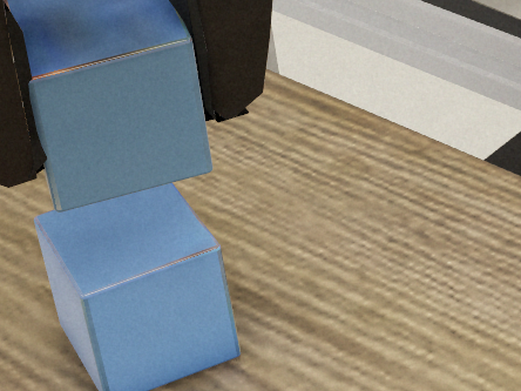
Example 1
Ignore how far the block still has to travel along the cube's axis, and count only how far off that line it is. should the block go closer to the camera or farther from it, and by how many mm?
farther from the camera, 11.1 mm

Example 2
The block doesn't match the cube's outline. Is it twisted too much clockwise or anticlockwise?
clockwise

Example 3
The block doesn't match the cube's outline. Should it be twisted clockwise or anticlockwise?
anticlockwise

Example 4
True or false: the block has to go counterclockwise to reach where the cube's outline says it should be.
True.

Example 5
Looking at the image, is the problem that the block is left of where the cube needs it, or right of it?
It's right of it.

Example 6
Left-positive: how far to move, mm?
2.3 mm

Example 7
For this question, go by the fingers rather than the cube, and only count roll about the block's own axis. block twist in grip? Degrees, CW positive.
+7°

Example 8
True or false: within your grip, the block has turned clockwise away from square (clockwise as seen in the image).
True
